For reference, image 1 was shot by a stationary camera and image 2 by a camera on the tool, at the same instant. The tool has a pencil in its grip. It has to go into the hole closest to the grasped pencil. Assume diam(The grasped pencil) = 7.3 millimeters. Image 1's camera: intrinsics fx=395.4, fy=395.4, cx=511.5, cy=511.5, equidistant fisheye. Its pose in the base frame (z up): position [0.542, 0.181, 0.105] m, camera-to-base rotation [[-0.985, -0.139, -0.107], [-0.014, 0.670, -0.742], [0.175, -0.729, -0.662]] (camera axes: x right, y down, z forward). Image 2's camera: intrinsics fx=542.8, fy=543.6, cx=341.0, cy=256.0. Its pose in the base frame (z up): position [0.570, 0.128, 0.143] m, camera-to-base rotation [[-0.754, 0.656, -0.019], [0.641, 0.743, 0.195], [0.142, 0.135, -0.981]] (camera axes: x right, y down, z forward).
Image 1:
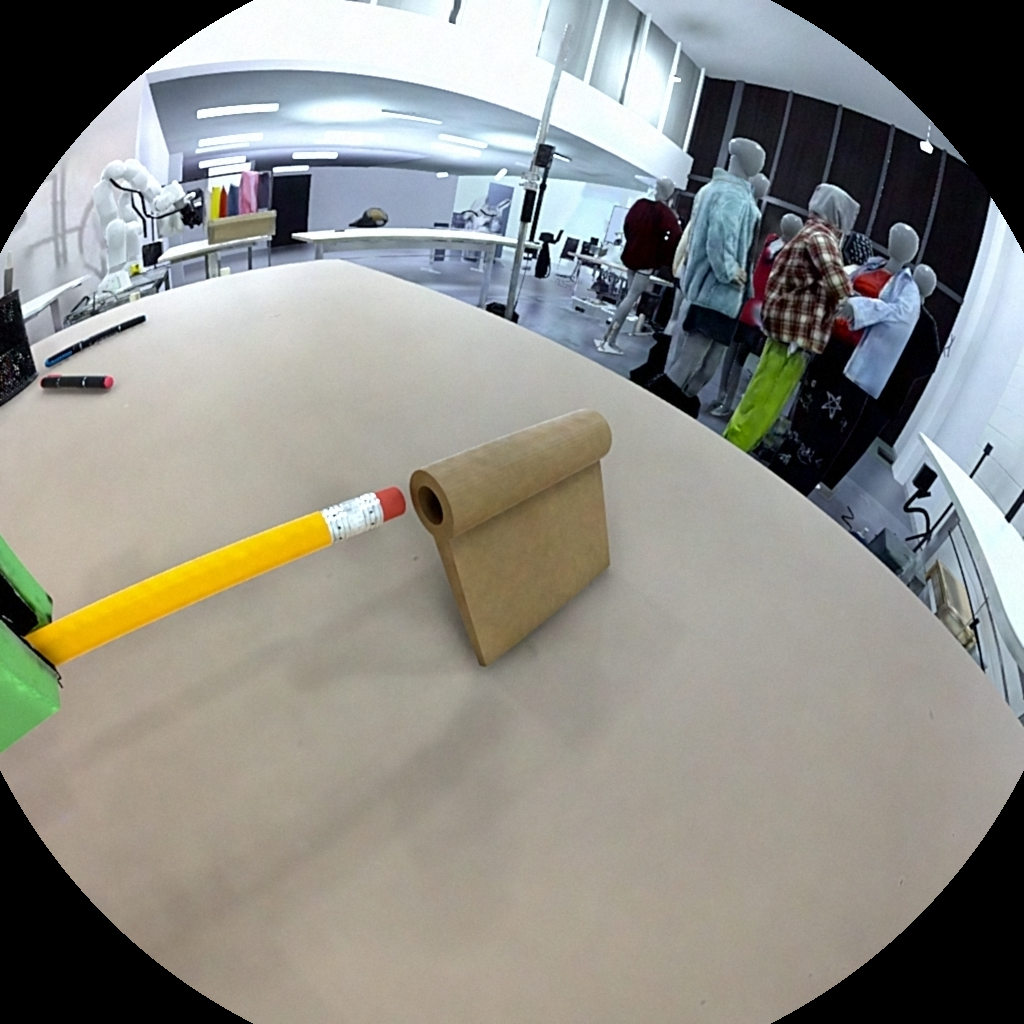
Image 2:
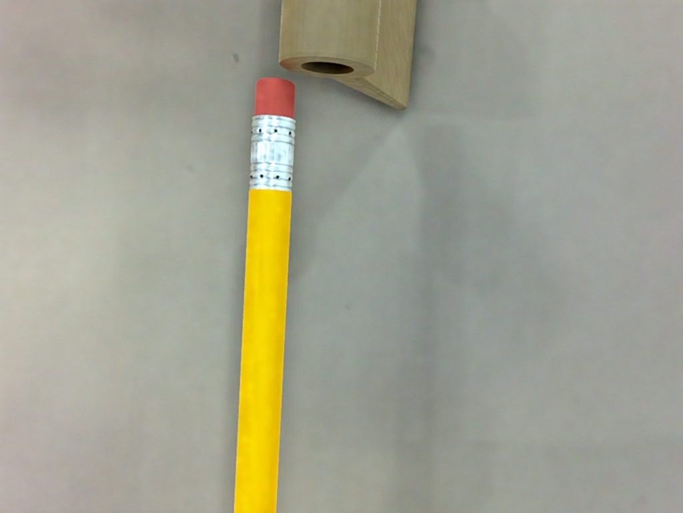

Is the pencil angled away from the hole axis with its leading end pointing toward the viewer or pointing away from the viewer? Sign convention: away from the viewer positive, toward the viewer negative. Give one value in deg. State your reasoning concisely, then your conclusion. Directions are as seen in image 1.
If it were straight, the pencil would be seen about 67° from end-on
It's seen about 63° from end-on
Its rear end leans 67 - 63 = 4° toward the viewer, so its leading end points away from the viewer
Answer: 4

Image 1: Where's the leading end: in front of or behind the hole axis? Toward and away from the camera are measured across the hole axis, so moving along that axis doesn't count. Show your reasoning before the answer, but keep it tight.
Image 1: leading end at (399, 500), hole at (430, 505)
Image 2: leading end at (275, 82), hole at (327, 68)
Let g be the gap along the axis, d the offset away from image 1's camera, and s the offset downward in image 1
s ≈ -3.8 mm
In image 1 it looks 5.8 mm out along the axis: 0.89 g + 0.45 d + 0.01 s = 5.8
In image 2 it looks -8.5 mm across the axis (right is positive): -0.75 d + 0.66 s = -8.5
Solving: g = 2.5 mm, d = 8.0 mm
Answer: Behind

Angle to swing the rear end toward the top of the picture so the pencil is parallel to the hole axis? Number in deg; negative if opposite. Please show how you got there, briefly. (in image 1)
Leading end at (399, 500)
50 mm back along its center line: (179, 587)
If it were straight, that would be at (187, 600)
The difference has a component of 14.9 px toward the top of the picture
At about 5.51 px/mm, that's 14.9 / 5.51 = 2.7 mm
Its rear end leans asin(2.7 / 50) = 3° that way, so its leading end points toward the bottom of the picture
Answer: -3
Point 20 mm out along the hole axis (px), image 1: (344, 546)
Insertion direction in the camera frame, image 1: [0.70, -0.38, 0.60]
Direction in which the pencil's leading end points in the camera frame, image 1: [0.68, -0.32, 0.66]
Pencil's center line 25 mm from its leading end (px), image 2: (268, 229)
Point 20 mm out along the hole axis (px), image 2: (319, 189)
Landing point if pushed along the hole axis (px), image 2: (276, 67)
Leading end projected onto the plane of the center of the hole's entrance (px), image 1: (408, 496)
